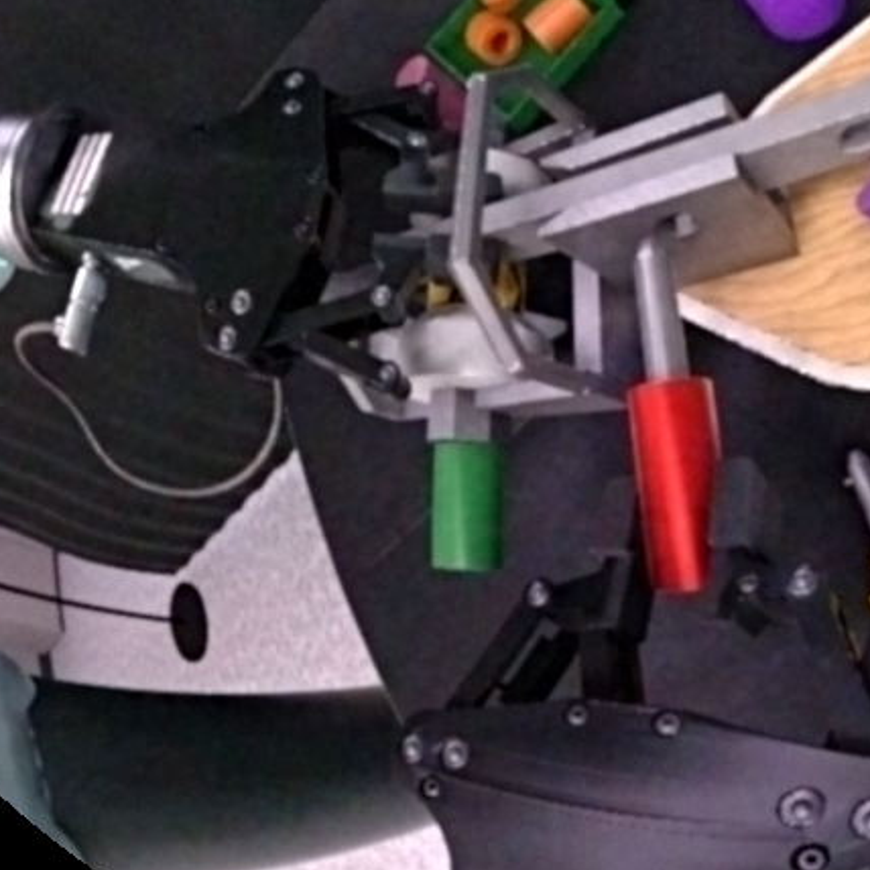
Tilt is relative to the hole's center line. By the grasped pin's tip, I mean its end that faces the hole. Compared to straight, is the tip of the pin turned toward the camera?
Yes

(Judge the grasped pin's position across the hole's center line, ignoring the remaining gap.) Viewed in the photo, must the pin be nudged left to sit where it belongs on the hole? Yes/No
No

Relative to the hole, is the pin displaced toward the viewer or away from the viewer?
Toward the viewer

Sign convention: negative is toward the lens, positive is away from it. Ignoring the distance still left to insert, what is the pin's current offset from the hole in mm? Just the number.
-2

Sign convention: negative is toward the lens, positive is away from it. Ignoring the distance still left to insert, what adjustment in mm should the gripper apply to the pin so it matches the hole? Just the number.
2

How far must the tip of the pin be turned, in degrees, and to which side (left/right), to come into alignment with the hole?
3 degrees, right
